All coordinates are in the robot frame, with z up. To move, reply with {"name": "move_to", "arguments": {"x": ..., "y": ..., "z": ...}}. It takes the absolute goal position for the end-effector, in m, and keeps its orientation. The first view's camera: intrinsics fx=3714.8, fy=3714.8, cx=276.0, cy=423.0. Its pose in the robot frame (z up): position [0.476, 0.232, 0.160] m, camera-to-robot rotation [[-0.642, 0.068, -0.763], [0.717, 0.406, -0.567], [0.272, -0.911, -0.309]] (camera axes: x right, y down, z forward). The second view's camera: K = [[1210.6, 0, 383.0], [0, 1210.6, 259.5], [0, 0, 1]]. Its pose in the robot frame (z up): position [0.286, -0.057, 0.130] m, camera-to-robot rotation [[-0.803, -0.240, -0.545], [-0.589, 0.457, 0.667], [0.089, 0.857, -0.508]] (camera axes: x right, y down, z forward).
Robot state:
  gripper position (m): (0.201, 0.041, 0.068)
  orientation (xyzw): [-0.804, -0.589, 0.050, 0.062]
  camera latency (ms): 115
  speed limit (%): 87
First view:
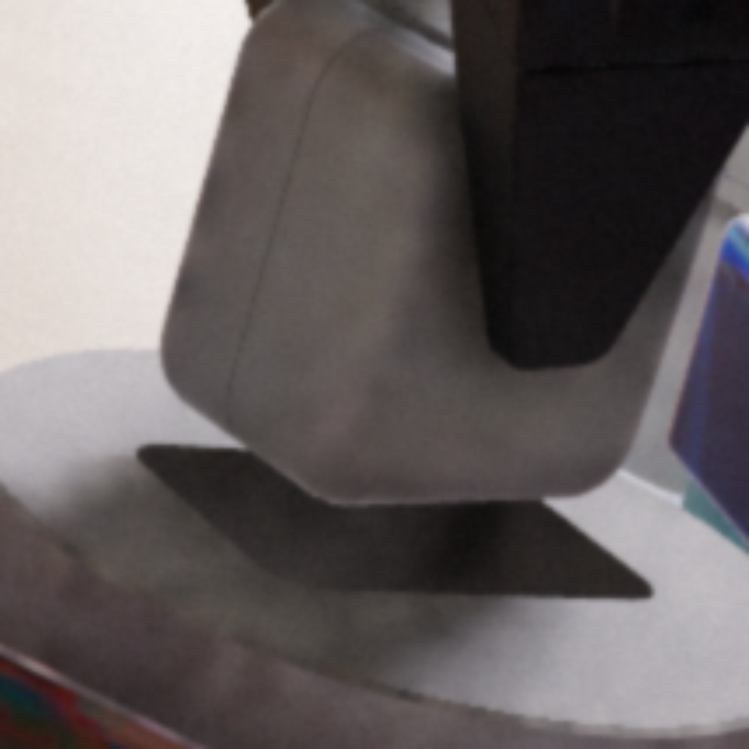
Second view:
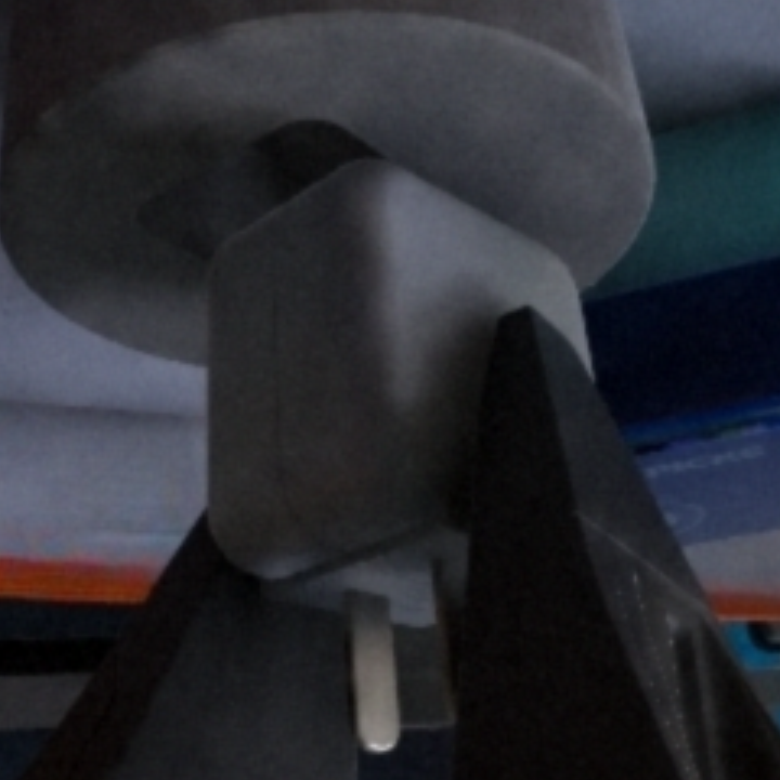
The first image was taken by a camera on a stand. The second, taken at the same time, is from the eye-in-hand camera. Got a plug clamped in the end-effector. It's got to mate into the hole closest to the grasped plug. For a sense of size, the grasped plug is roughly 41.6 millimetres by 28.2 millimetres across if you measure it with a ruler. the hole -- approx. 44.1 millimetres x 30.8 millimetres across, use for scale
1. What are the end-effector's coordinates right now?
(0.201, 0.041, 0.068)
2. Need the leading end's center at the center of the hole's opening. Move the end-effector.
{"name": "move_to", "arguments": {"x": 0.205, "y": 0.048, "z": 0.065}}
